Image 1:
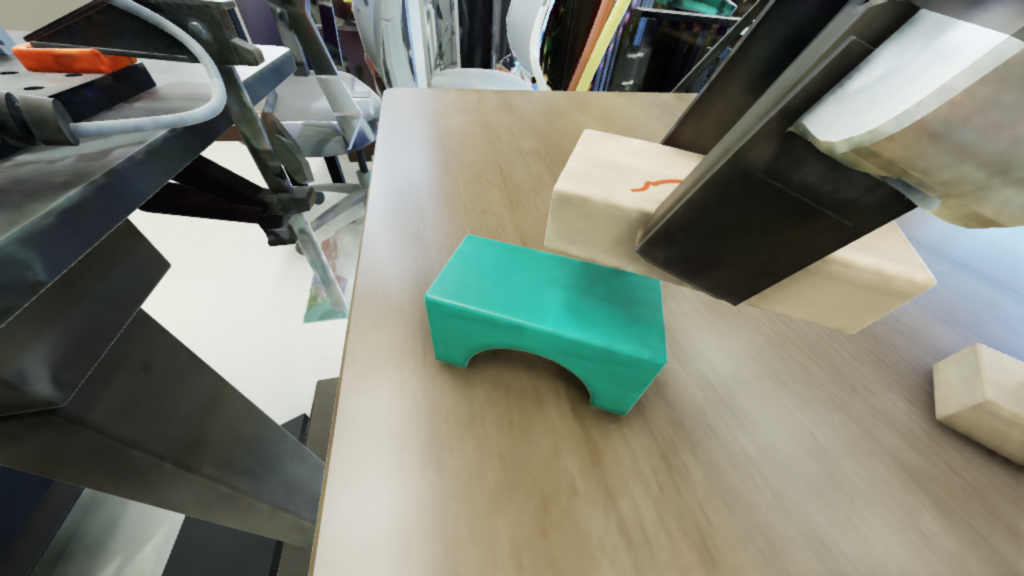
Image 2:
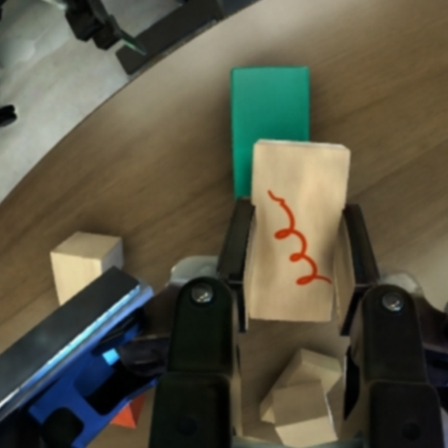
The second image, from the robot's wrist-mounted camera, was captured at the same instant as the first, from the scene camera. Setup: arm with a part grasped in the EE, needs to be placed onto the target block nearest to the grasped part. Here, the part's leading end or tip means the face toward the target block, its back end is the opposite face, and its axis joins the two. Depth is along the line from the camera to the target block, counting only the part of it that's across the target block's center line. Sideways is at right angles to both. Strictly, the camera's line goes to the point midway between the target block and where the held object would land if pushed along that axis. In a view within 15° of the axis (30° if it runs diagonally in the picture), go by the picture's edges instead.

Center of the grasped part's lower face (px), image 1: (684, 245)
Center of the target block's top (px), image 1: (550, 286)
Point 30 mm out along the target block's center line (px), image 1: (573, 179)
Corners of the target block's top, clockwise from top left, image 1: (466, 231), (662, 276), (670, 365), (420, 297)
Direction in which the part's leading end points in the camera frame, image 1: [-0.05, 0.64, 0.77]
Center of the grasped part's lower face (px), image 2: (294, 226)
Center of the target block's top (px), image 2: (271, 143)
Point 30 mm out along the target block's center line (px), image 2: (275, 153)
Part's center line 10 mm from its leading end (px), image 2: (295, 237)
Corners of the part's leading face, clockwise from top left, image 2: (257, 138), (342, 144), (325, 300), (252, 296)
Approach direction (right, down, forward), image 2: [-0.12, -0.27, 0.96]
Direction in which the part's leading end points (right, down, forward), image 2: [-0.02, -0.27, 0.96]
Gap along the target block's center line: 16.5 mm
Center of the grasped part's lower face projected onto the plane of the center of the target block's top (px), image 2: (289, 213)
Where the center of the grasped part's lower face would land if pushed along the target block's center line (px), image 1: (655, 294)
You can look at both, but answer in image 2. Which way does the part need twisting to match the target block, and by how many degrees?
Counterclockwise, 4°
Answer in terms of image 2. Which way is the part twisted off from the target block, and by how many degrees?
Clockwise, 4°
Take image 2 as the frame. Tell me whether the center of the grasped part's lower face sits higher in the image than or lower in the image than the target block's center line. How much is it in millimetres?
27.8 mm lower
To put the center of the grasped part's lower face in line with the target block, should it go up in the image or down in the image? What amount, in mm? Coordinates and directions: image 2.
27.8 mm up
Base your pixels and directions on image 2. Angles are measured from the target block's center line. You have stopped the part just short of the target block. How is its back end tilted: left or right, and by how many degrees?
Left, 5°
